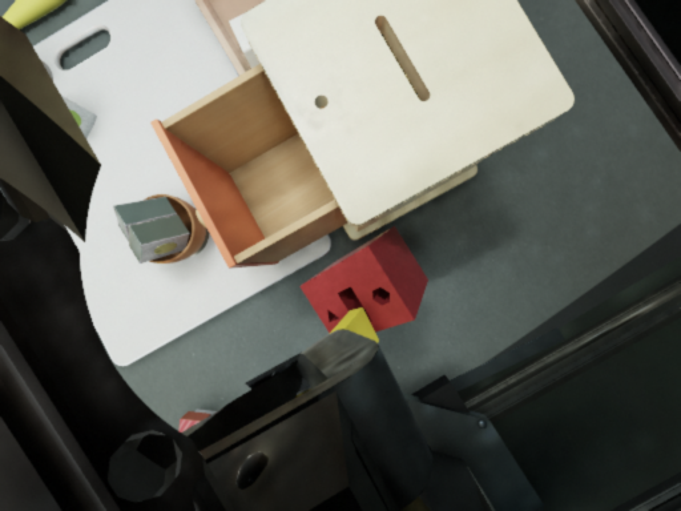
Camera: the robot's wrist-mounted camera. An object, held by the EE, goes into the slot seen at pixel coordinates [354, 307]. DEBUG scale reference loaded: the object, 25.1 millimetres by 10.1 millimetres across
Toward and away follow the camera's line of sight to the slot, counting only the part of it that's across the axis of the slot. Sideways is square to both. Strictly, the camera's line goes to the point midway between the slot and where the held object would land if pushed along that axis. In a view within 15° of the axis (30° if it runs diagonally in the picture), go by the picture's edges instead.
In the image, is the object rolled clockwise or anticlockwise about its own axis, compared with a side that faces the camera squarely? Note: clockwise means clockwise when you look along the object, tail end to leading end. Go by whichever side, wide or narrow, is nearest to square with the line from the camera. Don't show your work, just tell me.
Clockwise
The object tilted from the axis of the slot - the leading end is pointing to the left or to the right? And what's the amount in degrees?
1.1° right
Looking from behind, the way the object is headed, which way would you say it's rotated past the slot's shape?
Clockwise.
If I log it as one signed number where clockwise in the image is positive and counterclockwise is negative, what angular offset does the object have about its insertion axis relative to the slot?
6.8°
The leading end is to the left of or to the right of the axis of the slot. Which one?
Right
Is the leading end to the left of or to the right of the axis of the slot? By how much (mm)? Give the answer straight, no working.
11.9 mm right
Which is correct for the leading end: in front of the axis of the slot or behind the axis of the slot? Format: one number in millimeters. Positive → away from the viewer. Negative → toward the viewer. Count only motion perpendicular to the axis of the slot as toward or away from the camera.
3.0
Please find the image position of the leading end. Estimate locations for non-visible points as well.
(365, 324)
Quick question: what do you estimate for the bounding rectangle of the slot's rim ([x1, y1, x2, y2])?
[337, 286, 372, 327]
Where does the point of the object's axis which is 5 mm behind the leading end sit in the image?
(361, 328)
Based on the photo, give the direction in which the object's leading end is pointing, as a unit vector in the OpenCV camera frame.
[0.48, -0.30, 0.82]
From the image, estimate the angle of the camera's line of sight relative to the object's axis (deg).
41.9
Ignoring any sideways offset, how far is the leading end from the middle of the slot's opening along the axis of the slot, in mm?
3.6 mm
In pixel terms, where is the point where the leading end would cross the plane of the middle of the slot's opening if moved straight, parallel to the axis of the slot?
(367, 321)
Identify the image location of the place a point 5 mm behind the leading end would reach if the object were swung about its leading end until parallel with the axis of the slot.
(362, 328)
